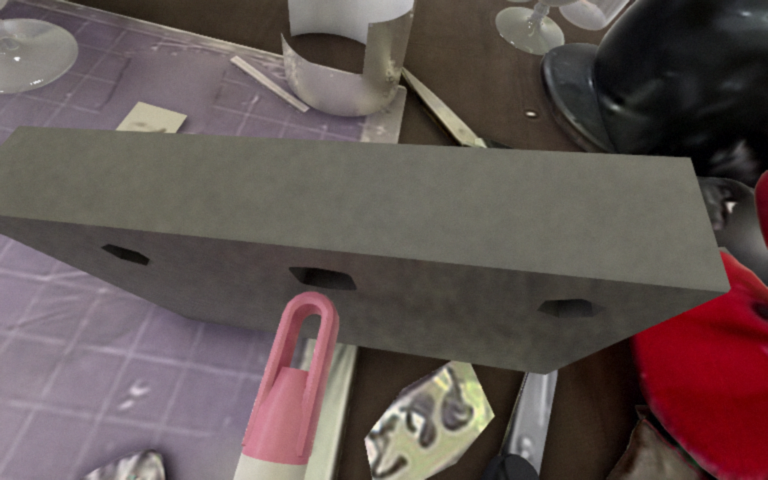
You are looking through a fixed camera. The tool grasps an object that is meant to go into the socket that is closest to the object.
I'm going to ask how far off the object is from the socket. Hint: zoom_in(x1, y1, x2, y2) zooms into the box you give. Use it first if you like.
zoom_in(210, 230, 460, 480)
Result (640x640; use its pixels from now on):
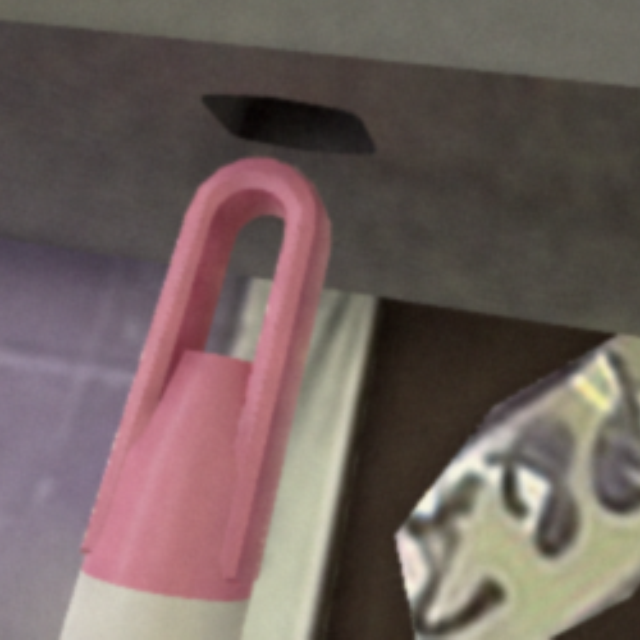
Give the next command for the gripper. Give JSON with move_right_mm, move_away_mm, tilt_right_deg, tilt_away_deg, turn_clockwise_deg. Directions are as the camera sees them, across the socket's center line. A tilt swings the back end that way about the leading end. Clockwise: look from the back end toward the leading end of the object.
{"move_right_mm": 0.2, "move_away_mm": -2.8, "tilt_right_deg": 0, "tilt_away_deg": 0, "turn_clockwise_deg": 0}
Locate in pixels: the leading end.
(277, 167)
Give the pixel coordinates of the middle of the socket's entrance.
(291, 125)
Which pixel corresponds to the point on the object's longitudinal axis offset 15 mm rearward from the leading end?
(232, 335)
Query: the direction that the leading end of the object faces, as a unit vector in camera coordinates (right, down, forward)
[0.17, -0.88, 0.45]
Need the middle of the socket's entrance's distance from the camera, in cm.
8.2 cm
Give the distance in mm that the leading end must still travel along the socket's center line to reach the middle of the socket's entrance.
3.2 mm
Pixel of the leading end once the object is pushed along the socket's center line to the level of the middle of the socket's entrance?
(286, 134)
